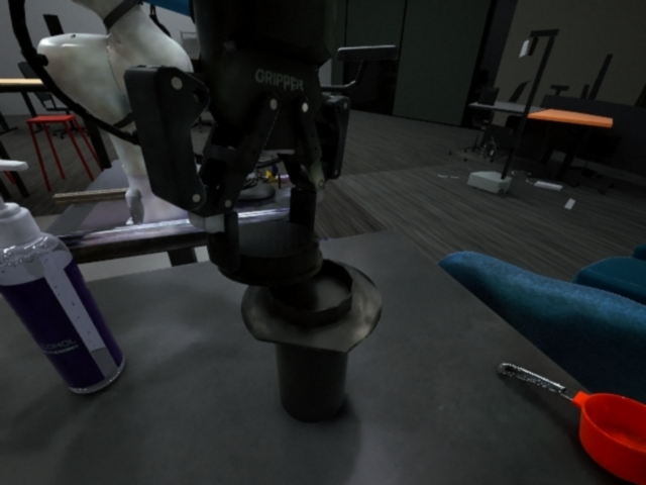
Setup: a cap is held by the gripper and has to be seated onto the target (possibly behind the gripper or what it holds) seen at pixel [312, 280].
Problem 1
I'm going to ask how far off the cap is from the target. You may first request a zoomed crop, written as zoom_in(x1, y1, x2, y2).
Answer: zoom_in(120, 175, 430, 485)
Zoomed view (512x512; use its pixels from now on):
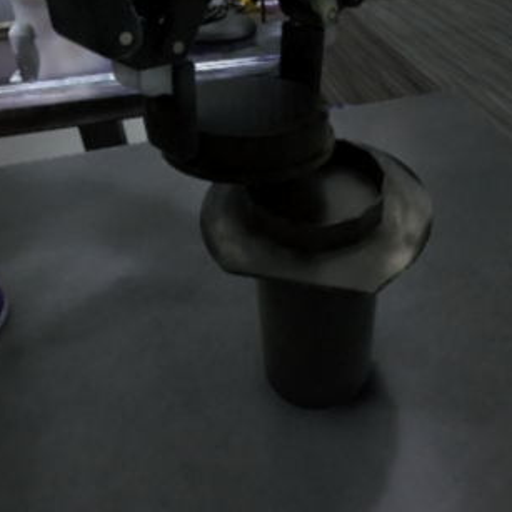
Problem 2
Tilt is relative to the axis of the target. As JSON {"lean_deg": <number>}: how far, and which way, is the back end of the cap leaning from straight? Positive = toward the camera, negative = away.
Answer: {"lean_deg": -7}
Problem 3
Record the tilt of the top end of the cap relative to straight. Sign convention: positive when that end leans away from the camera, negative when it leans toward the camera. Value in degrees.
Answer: 7°
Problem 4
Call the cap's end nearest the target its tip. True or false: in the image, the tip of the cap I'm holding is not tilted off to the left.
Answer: False
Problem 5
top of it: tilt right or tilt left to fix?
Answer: left
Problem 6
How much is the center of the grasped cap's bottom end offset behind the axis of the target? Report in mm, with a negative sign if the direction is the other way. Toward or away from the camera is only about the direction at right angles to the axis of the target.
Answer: 9.7
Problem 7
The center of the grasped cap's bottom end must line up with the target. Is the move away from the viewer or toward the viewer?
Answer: toward
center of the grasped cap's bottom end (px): (249, 140)
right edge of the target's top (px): (387, 170)
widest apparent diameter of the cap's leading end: 174 px
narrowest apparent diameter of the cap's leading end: 78 px
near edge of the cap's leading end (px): (246, 186)
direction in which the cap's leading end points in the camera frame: [-0.07, 0.92, 0.39]
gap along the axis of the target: 13.7 mm
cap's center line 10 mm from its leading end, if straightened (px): (247, 121)
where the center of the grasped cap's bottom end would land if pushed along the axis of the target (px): (251, 165)
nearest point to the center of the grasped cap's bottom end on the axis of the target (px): (317, 149)
